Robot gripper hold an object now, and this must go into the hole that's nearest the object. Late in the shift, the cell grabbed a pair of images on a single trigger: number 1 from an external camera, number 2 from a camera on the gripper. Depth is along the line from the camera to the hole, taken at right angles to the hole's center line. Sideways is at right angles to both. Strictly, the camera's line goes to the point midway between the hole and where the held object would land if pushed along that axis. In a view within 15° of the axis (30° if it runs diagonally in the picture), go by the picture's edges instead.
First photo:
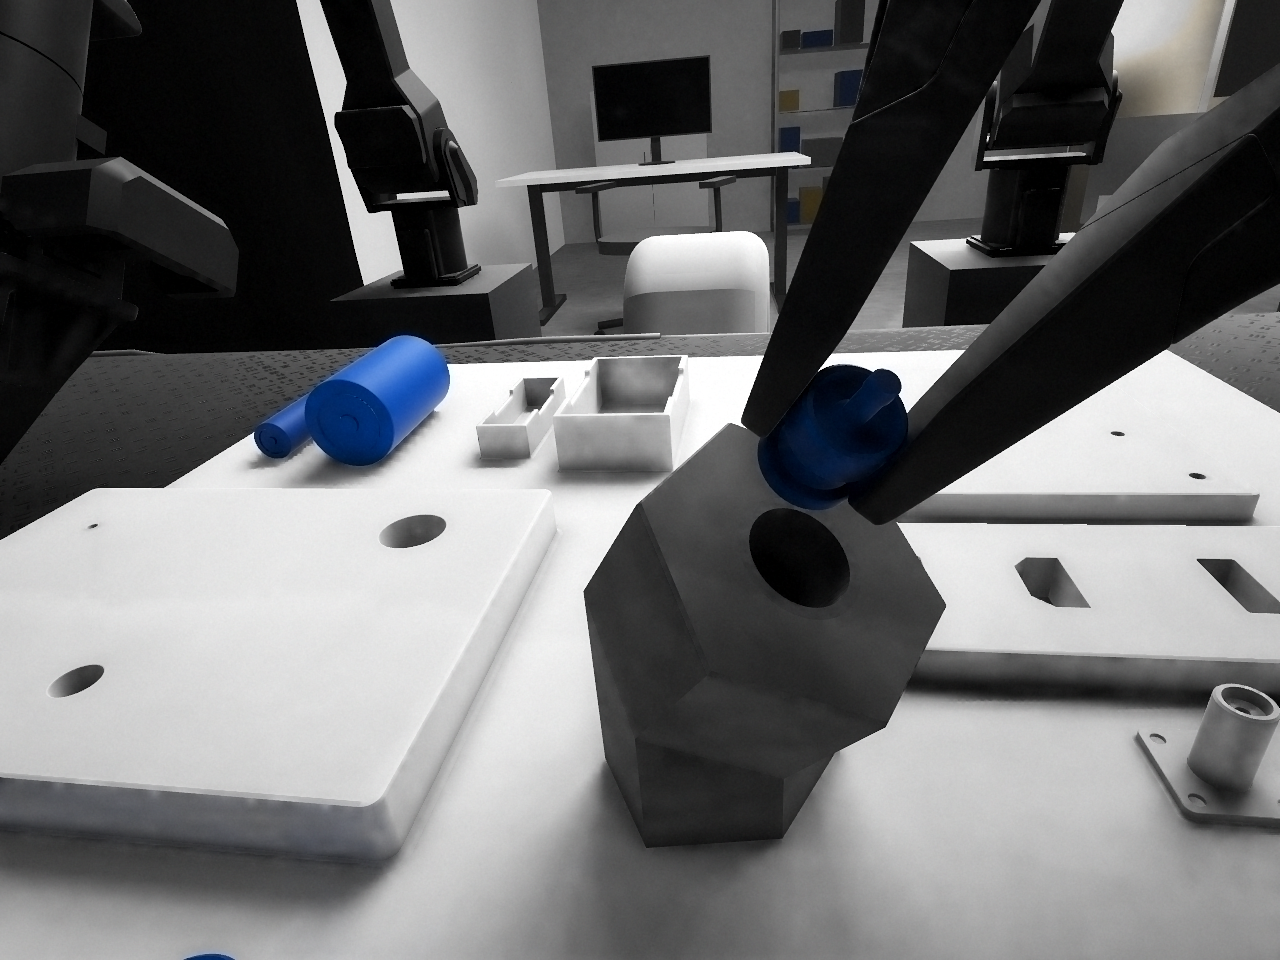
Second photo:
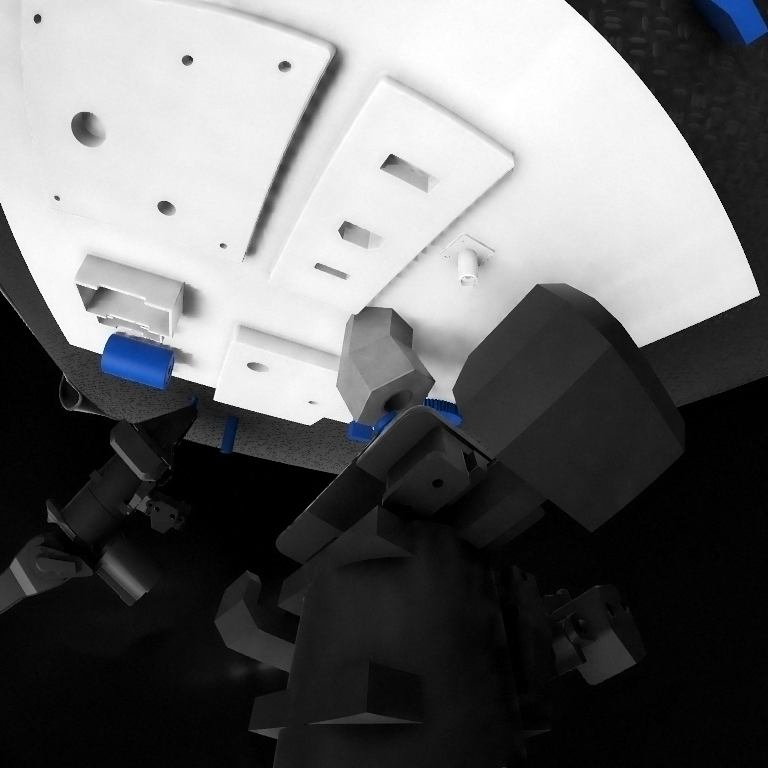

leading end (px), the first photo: (807, 461)
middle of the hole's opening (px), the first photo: (800, 555)
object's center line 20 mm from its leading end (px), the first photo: (877, 391)
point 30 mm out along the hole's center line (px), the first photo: (943, 417)
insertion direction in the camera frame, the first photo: [-0.33, 0.56, 0.75]
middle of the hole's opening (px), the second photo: (397, 402)
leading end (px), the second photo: (384, 419)
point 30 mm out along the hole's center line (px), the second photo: (426, 447)
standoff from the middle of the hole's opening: 7.1 mm
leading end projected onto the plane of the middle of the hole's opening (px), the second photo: (378, 408)
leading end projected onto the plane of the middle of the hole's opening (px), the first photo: (782, 489)
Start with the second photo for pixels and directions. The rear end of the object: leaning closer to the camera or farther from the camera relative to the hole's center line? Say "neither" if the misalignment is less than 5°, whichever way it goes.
farther
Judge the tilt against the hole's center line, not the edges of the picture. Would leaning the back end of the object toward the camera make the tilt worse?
No
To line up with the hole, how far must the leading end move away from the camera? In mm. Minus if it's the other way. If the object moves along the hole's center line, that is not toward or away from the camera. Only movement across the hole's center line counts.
+4.5
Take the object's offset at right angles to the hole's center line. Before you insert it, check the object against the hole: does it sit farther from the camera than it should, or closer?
Closer
